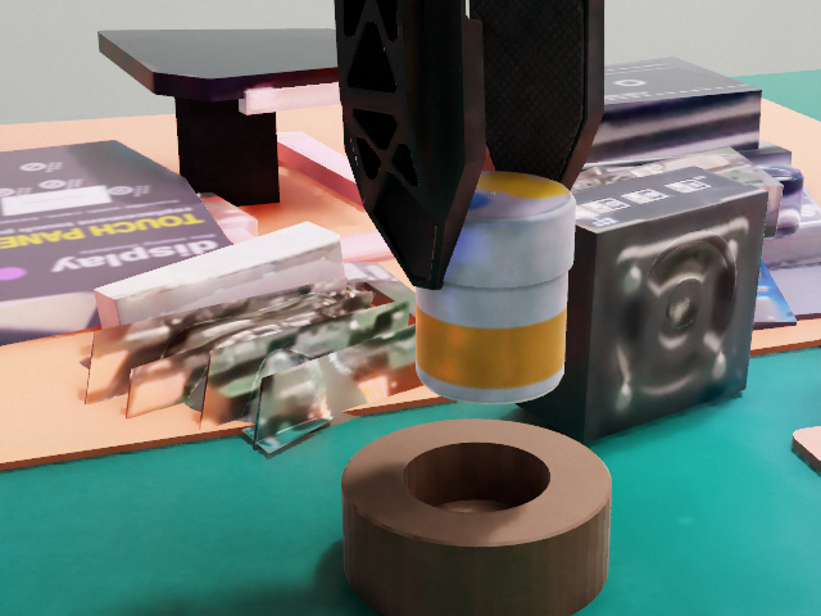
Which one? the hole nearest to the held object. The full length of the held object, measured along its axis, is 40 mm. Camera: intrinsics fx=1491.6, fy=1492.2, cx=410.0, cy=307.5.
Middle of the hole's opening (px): (476, 475)
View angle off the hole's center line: 63 deg
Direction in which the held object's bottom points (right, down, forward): [0.00, 0.93, 0.37]
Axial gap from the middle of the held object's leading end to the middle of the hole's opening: 25.0 mm
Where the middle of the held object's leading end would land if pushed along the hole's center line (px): (488, 481)

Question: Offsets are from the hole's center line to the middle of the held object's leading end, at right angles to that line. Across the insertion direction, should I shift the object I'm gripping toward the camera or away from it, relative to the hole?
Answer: I should shift it away from the camera.

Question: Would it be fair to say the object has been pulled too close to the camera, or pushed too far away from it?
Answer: pulled

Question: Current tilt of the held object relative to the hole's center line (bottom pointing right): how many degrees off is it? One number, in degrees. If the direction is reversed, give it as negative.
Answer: -1

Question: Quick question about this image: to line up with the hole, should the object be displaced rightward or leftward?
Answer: It should be displaced leftward.

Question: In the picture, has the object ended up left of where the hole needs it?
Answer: No
